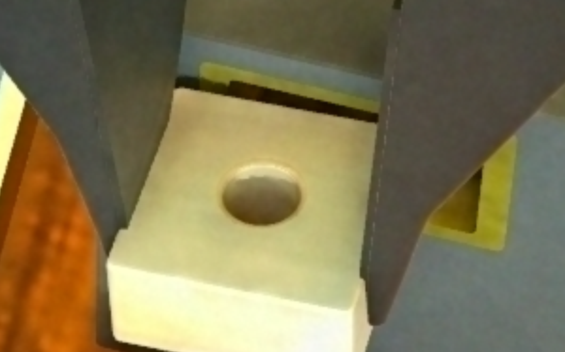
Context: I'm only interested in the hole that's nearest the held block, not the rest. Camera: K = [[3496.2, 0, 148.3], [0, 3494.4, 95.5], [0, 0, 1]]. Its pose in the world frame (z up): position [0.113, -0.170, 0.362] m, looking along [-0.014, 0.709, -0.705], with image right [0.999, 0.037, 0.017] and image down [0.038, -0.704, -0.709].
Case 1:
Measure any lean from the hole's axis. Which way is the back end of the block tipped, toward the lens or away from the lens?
Away from the lens
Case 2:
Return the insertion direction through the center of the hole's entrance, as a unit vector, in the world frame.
[0.27, 0.96, 0.00]
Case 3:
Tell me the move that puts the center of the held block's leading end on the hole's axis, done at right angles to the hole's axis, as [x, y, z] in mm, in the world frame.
[7.1, -2.0, -1.2]
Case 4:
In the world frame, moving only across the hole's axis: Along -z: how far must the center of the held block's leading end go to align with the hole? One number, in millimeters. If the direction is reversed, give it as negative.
1.2
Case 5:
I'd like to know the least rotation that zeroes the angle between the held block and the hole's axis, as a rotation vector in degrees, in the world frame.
[-4, 1, -2]
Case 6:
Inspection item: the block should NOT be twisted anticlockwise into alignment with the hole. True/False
True
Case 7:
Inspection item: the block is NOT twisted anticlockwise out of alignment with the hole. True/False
False
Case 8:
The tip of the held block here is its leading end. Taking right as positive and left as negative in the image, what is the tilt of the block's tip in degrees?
-2°
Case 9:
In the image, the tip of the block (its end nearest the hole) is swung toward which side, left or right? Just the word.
left
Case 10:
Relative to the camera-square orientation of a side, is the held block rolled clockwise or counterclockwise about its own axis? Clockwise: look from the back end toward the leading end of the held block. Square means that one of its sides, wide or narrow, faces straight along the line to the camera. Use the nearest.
counterclockwise
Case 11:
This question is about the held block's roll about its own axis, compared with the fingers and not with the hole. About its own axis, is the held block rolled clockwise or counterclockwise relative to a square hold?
counterclockwise
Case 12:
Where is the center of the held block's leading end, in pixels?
[293, 144]
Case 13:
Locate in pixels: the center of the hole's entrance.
[353, 157]
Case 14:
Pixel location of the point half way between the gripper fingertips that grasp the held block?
[250, 252]
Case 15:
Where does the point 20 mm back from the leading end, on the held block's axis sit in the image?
[251, 265]
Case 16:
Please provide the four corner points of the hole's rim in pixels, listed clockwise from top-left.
[229, 78], [486, 138], [475, 234], [225, 174]
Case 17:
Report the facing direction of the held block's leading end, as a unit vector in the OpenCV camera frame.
[0.28, -0.73, 0.63]
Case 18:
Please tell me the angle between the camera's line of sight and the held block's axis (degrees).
51
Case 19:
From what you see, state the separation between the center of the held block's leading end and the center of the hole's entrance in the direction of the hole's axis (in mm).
1.5
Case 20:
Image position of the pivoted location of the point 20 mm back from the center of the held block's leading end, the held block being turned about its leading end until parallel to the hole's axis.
[247, 256]
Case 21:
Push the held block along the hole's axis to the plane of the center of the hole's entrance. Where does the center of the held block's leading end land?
[296, 136]
